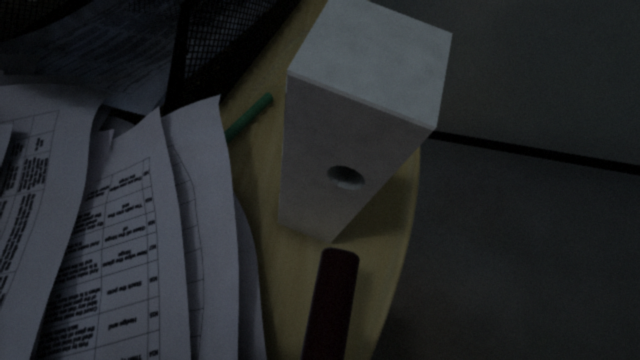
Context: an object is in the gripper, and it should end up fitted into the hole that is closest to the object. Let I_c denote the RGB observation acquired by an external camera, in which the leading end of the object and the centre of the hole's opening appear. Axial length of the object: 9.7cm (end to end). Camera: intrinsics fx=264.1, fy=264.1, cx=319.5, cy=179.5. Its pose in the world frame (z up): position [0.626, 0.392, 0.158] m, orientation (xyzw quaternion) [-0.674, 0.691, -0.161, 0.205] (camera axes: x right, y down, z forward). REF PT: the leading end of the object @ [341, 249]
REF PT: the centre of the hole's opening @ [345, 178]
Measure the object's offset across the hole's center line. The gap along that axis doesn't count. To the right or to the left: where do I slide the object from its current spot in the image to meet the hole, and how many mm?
To the left, 5.3 mm
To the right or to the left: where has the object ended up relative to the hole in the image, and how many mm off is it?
To the right, 5.3 mm
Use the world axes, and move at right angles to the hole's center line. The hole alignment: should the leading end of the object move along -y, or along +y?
+y
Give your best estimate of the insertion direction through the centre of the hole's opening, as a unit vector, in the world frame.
[0.94, -0.33, 0.00]
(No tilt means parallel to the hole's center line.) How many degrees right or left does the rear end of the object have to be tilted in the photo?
7° left.
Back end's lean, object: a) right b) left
a
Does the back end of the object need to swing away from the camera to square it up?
No
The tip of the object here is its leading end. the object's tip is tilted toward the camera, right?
yes
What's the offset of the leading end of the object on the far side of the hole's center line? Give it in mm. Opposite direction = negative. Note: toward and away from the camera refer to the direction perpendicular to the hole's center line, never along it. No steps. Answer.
-4.4
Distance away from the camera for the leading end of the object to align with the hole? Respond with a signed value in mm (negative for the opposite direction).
4.4
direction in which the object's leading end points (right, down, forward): [0.20, -0.94, 0.28]
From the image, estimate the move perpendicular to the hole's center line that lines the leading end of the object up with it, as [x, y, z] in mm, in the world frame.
[1.9, 5.5, -3.8]
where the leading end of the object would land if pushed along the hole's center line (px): [363, 176]
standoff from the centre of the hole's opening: 24.1 mm
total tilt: 14 degrees
